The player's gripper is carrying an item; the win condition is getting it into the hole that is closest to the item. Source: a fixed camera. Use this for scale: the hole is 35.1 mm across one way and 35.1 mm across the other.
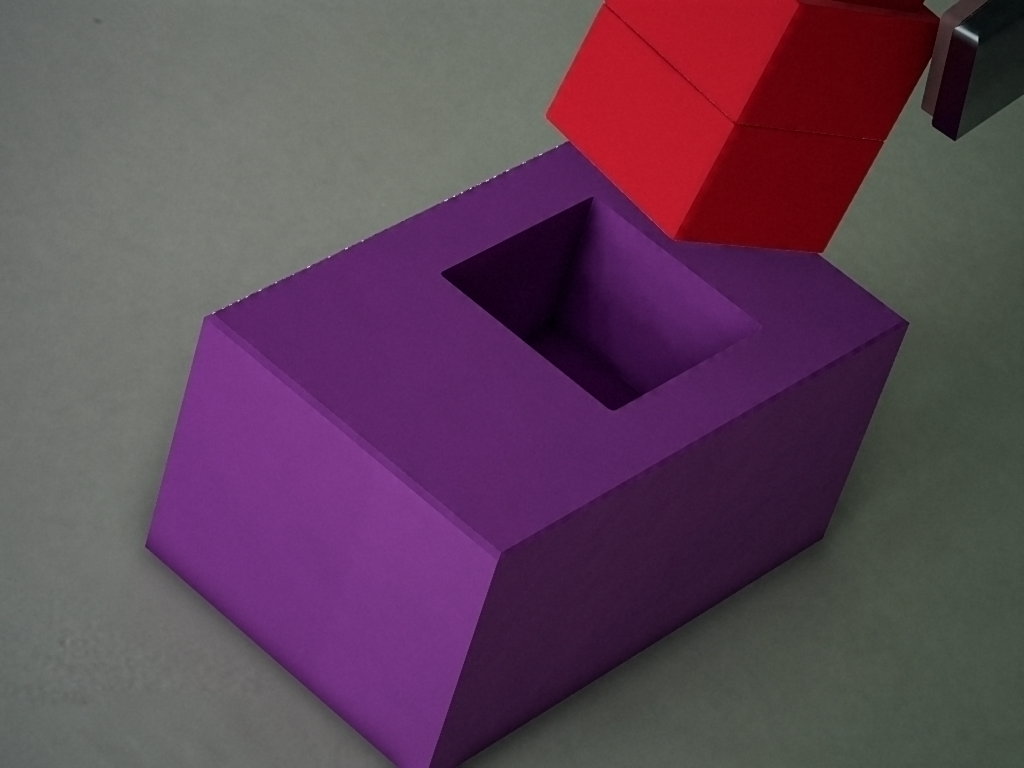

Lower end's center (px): (683, 185)
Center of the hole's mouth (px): (602, 300)
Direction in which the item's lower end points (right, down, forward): [-0.43, 0.81, 0.39]
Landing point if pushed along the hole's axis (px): (635, 324)

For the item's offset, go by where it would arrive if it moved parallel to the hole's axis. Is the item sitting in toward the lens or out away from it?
in

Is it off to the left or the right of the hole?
right

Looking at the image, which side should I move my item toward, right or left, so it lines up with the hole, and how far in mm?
Left, 5.7 mm

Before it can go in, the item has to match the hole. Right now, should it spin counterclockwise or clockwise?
counterclockwise

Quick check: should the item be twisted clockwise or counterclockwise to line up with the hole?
counterclockwise

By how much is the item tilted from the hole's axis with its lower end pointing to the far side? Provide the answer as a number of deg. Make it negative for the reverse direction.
-16

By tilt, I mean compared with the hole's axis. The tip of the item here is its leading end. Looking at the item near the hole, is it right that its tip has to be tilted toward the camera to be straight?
No

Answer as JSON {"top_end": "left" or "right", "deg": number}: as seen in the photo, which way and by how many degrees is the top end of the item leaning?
{"top_end": "right", "deg": 9}

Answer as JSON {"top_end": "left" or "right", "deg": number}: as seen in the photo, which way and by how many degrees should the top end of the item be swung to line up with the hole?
{"top_end": "left", "deg": 9}
